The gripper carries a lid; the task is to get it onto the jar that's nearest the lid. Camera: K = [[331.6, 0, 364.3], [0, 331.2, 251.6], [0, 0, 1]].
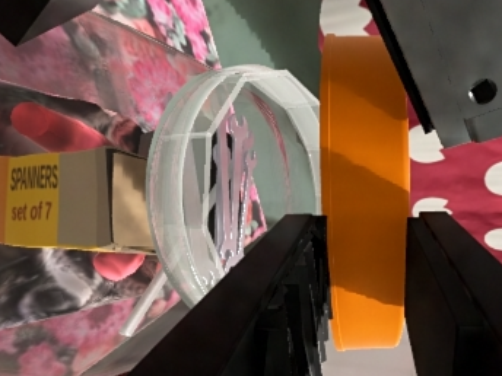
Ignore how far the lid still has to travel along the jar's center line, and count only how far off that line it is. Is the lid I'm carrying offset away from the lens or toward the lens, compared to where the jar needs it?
It's offset toward the lens.

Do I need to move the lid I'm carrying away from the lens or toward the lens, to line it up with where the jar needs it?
I need to move it away from the lens.

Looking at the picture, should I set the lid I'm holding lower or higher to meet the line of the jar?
lower

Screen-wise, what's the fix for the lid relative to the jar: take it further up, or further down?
Take it further down on the screen.

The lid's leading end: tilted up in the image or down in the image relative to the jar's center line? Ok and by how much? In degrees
Down, 1 deg

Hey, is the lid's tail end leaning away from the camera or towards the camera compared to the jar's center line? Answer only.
Away

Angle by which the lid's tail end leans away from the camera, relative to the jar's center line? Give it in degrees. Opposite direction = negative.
20
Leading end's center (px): [338, 203]
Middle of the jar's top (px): [298, 205]
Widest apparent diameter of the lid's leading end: 317 px
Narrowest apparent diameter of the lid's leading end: 24 px
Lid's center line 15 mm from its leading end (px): [375, 202]
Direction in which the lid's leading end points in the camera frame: [-1.00, 0.02, -0.01]
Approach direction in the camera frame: [-0.94, -0.05, 0.33]
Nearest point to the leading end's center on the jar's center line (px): [340, 206]
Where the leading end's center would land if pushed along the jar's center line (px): [295, 203]
